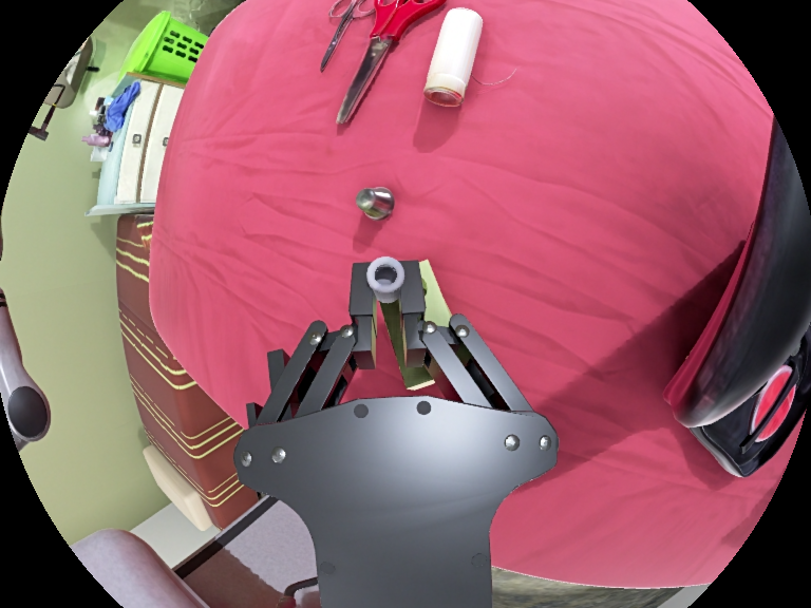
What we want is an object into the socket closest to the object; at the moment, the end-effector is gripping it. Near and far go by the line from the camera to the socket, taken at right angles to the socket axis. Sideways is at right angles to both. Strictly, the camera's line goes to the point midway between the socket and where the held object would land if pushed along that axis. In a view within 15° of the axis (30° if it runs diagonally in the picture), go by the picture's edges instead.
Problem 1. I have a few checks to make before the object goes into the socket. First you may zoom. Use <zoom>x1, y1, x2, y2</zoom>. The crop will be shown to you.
<zoom>340, 220, 470, 350</zoom>
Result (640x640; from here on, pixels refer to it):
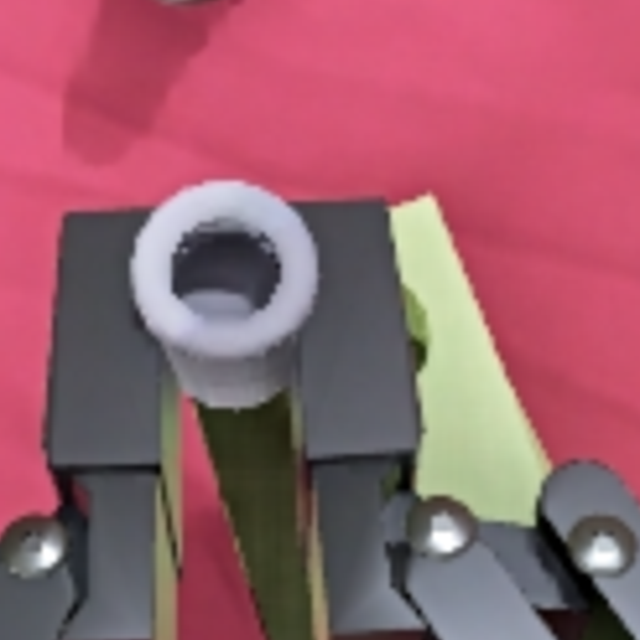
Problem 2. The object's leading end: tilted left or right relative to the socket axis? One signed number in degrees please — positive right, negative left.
-6
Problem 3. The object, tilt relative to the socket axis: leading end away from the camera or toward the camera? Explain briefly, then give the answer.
If it were straight, the object would be seen about 25° from end-on
It's seen about 11° from end-on
Its rear end leans 25 - 11 = 14° toward the camera, so its leading end points away from the camera
So: away
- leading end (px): (231, 336)
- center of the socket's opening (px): (351, 339)
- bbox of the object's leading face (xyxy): [157, 265, 305, 409]
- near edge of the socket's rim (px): (386, 405)
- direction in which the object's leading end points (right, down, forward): [-0.04, 0.13, 0.99]
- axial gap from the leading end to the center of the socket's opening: 4.8 mm
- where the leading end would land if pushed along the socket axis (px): (244, 356)
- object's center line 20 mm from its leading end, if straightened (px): (168, 233)
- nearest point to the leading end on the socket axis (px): (342, 317)
